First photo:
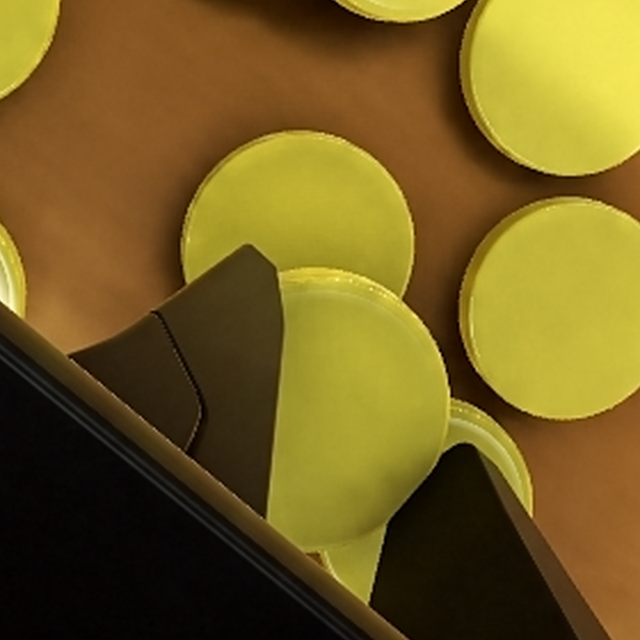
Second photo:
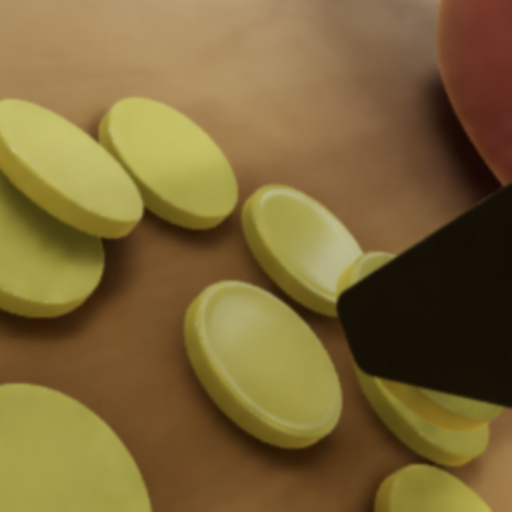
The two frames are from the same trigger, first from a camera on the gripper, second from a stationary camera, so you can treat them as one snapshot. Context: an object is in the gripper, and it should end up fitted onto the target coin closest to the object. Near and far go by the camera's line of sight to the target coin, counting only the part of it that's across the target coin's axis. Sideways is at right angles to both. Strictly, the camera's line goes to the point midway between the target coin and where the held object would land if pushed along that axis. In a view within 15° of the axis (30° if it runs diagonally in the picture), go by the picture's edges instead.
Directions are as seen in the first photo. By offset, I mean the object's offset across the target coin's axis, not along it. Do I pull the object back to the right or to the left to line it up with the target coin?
right
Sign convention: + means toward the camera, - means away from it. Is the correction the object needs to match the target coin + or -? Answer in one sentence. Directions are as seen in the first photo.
The correction is +.
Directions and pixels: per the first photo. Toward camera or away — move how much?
9.2 mm toward the camera.
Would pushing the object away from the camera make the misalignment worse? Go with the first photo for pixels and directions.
Yes
